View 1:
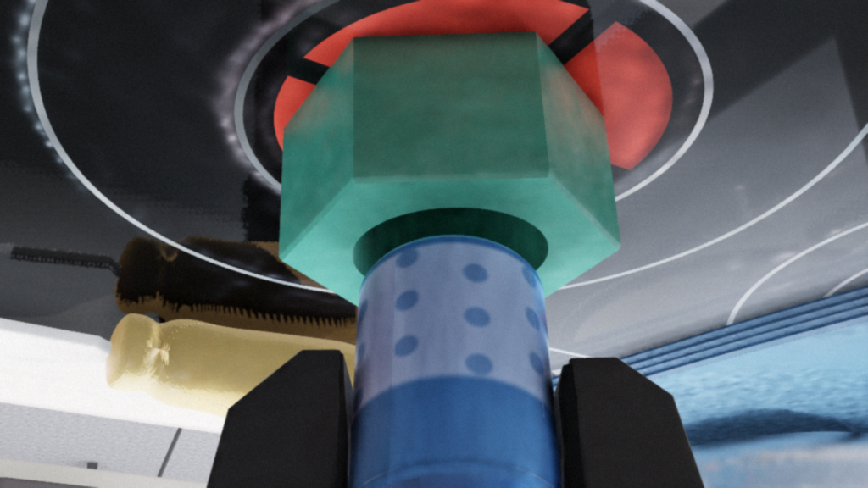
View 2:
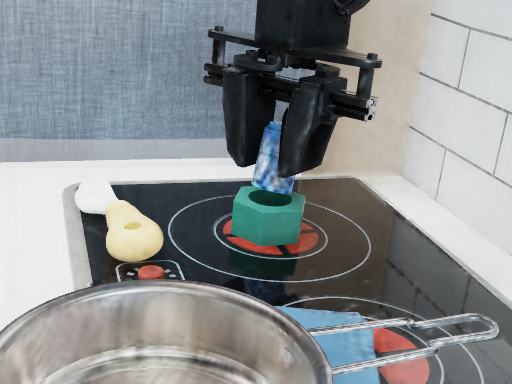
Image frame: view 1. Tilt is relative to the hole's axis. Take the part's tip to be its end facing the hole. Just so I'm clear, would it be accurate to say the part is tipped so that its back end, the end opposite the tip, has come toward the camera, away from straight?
Yes
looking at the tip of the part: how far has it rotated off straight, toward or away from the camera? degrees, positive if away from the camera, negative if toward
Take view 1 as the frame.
+16°
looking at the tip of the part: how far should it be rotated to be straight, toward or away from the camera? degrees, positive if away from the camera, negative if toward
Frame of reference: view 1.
-16°
